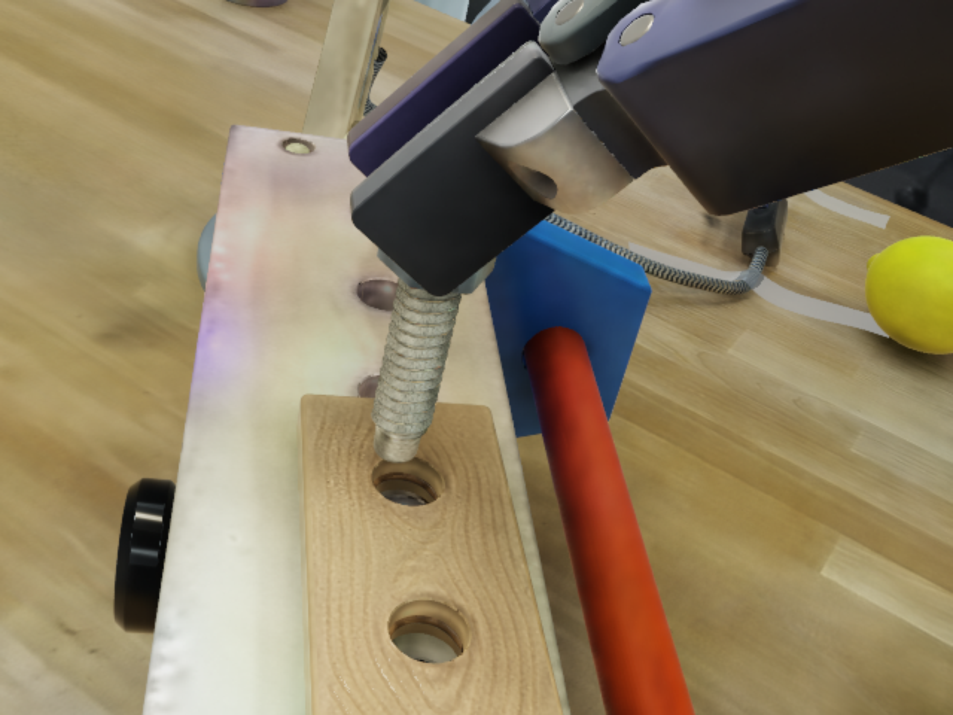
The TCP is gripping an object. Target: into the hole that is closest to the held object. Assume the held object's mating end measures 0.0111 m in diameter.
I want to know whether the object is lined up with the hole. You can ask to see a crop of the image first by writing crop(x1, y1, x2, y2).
crop(240, 250, 510, 520)
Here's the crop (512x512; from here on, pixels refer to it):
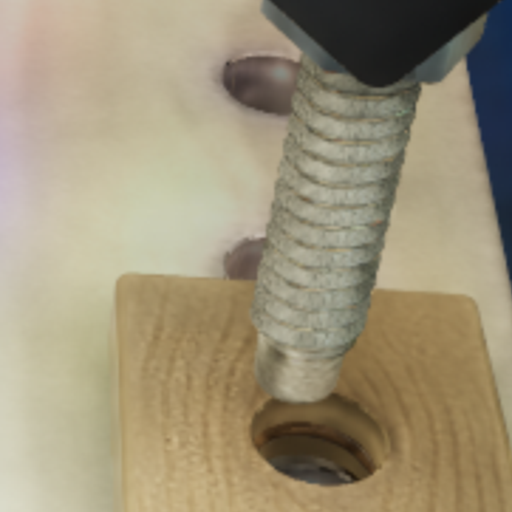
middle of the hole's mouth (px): [320, 436]
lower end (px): [294, 380]
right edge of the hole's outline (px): [386, 450]
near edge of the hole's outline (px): [311, 482]
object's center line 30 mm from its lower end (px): [347, 132]
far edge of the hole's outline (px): [328, 393]
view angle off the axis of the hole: 49 degrees
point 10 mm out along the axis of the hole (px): [336, 361]
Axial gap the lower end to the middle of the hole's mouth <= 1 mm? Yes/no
no
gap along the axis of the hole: 4 mm
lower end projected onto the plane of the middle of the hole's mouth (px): [287, 412]
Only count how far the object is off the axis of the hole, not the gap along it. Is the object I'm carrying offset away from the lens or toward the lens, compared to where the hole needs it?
It's offset away from the lens.
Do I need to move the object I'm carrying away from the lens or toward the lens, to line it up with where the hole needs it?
I need to move it toward the lens.
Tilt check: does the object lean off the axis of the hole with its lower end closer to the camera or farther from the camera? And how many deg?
closer, 1 degree
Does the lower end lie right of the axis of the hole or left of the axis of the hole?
left
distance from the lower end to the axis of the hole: 5 mm
